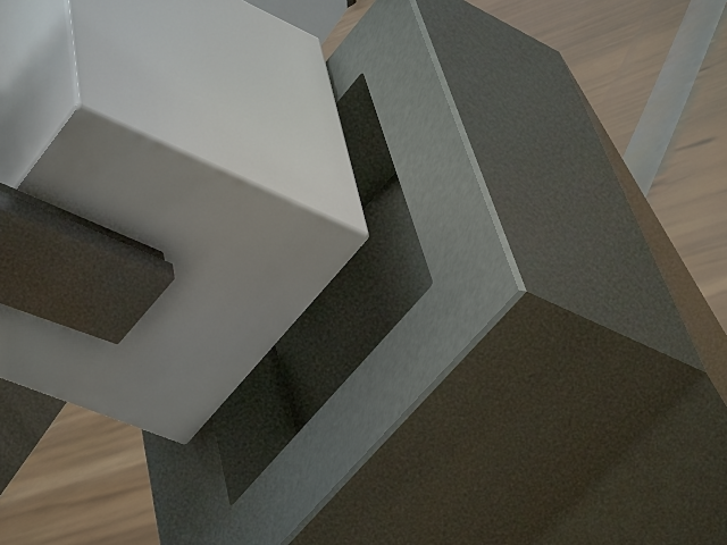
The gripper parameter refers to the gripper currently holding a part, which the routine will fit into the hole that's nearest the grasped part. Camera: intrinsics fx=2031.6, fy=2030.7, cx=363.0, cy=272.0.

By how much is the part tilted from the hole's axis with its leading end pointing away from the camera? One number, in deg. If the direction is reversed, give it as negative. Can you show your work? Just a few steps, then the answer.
Leading end at (254, 238)
50 mm back along its center line: (47, 148)
If it were straight, that would be at (49, 150)
The difference has a component of 2.4 px farther from the camera
At about 1.92 px/mm, that's 2.4 / 1.92 = 1.2 mm
Its back end leans asin(1.2 / 50) = 1° that way, so its leading end points closer to the camera
Answer: -1
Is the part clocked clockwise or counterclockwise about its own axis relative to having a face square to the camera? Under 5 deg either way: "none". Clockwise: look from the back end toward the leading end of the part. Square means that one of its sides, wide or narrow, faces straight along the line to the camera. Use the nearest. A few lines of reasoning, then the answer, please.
Across its leading end, its midline runs from (171, 338) to (344, 131)
Square to the camera, that would run from (193, 380) to (316, 96)
So it's rolled about 34° clockwise
Answer: Clockwise
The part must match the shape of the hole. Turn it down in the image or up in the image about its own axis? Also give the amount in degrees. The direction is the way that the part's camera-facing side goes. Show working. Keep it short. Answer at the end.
Across its leading end, its midline runs from (171, 338) to (344, 131)
Matched to the hole, that would run from (171, 340) to (344, 129)
So it's rolled about 1° down in the image
Answer: Up, 1 deg
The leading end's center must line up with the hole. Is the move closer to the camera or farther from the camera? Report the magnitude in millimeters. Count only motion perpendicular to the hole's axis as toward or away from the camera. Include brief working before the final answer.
Leading end at (254, 238), hole at (298, 284)
Gap along the axis ≈ 1.2 mm
Pushed straight in, it lands at (259, 240)
Its miss has a component of 52.8 px farther from the camera
Scale that way ≈ 2.36 px/mm
Offset = 52.8 / 2.36 = 22.4 mm
Answer: Closer, 22.4 mm
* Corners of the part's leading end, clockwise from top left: (320, 37), (371, 237), (186, 447), (157, 239)
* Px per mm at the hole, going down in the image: 5.0
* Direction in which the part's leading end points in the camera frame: [0.79, 0.35, 0.50]
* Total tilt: 1 deg
